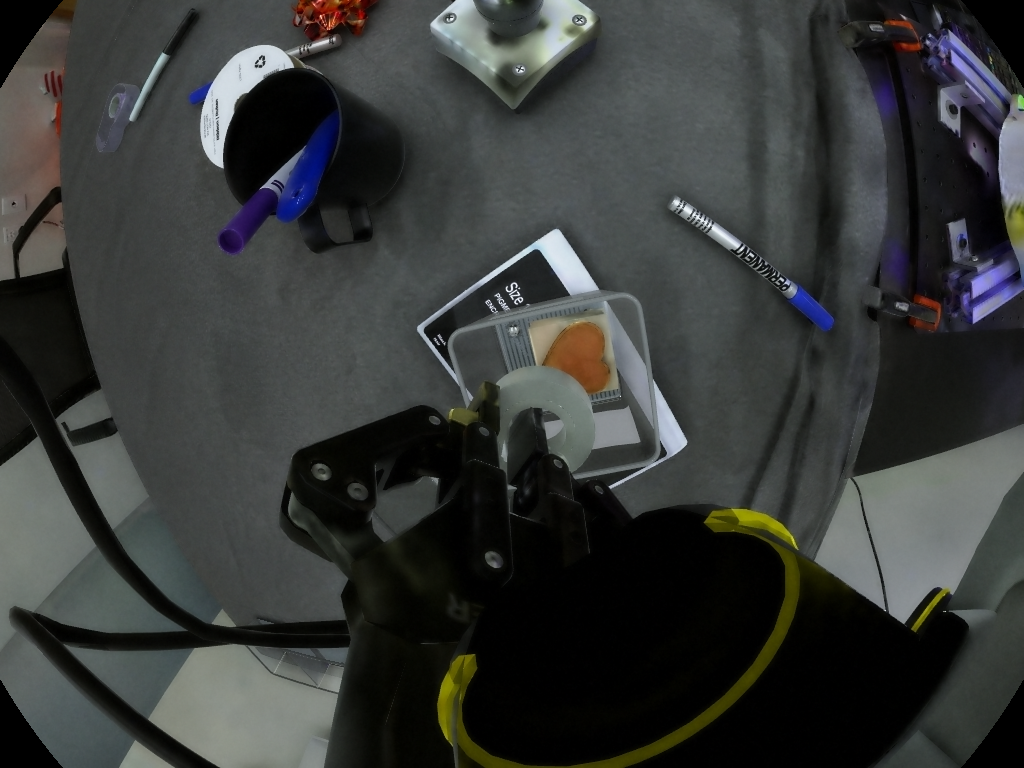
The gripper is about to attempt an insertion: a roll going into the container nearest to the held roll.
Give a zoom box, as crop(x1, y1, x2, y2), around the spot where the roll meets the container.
crop(430, 200, 810, 580)
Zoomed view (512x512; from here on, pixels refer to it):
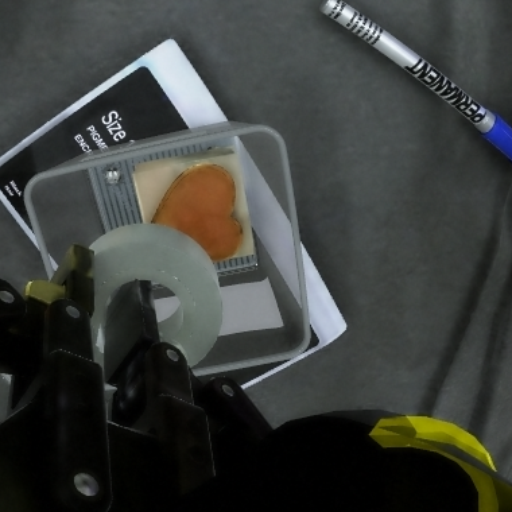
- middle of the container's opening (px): (175, 273)
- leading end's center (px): (146, 291)
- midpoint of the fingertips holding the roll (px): (99, 282)
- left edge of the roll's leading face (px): (73, 288)
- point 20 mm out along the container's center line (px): (175, 296)
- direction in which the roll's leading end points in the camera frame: [0.10, -0.37, 0.92]
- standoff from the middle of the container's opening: 12 mm
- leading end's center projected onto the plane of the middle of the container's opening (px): (147, 278)
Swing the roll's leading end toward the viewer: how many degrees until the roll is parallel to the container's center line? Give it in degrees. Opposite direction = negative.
1
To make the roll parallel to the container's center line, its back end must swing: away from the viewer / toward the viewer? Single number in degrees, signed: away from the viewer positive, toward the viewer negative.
1
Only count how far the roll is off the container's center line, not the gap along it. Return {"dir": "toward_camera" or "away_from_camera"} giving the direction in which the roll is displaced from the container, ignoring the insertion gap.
{"dir": "away_from_camera"}
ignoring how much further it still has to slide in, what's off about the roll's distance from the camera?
it's too far
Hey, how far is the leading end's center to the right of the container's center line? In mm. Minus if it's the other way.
-11
